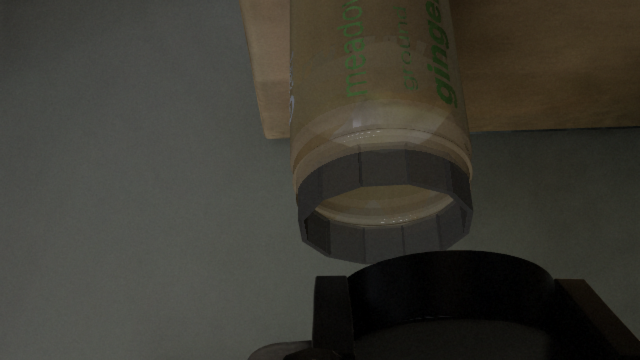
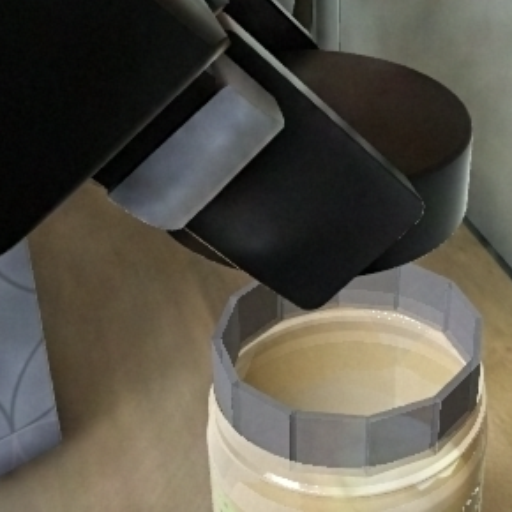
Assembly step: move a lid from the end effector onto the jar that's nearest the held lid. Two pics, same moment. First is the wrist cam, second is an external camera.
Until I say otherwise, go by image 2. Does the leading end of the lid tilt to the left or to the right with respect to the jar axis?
left
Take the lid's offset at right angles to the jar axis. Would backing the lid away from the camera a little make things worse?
Yes
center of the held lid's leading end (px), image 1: (443, 295)
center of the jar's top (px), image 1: (385, 226)
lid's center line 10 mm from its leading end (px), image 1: (446, 337)
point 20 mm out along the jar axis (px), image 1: (390, 303)
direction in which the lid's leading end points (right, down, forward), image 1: [0.00, -0.86, 0.50]
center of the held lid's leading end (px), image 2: (313, 189)
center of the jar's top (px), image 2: (351, 327)
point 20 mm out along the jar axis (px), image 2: (353, 220)
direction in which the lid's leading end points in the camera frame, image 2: [-0.11, 0.88, 0.47]
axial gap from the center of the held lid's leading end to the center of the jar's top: 19.3 mm
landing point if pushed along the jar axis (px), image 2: (313, 289)
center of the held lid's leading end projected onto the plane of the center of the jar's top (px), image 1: (435, 220)
